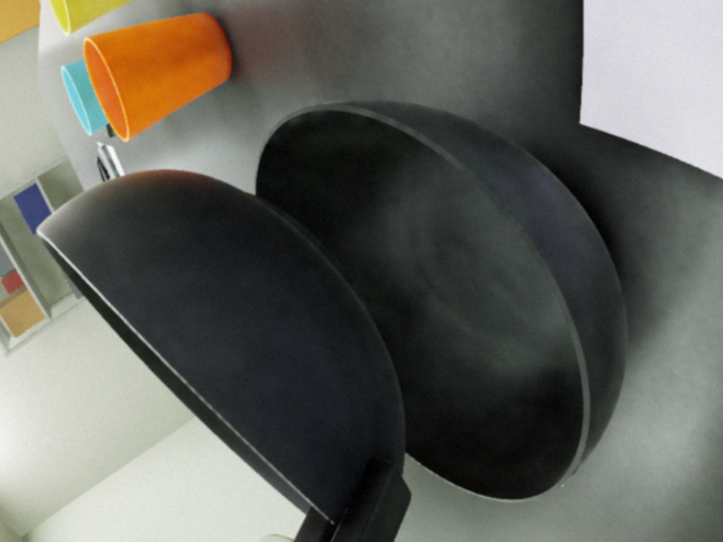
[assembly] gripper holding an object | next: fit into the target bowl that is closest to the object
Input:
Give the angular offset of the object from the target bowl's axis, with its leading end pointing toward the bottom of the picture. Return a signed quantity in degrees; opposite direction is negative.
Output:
-12
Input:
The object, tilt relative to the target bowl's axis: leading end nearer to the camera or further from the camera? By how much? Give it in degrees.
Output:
1° further
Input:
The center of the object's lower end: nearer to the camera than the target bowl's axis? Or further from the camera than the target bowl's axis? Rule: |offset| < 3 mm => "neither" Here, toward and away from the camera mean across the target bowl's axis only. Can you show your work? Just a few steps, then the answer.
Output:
Leading end at x=287, y=281, target bowl at x=388, y=329
Gap along the axis ≈ 14.6 mm
Pushed straight in, it lands at x=315, y=265
Its miss has a component of 26.8 px further from the camera
Scale that way ≈ 1.07 px/mm
Offset = 26.8 / 1.07 = 25.0 mm
Answer: Further
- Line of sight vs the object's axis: 69°
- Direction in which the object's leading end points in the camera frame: [0.64, -0.70, 0.32]
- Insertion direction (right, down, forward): [0.78, -0.53, 0.33]
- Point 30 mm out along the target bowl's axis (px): x=326, y=373
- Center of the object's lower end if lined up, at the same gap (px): x=359, y=349
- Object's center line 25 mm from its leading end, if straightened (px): x=237, y=312
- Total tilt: 12°
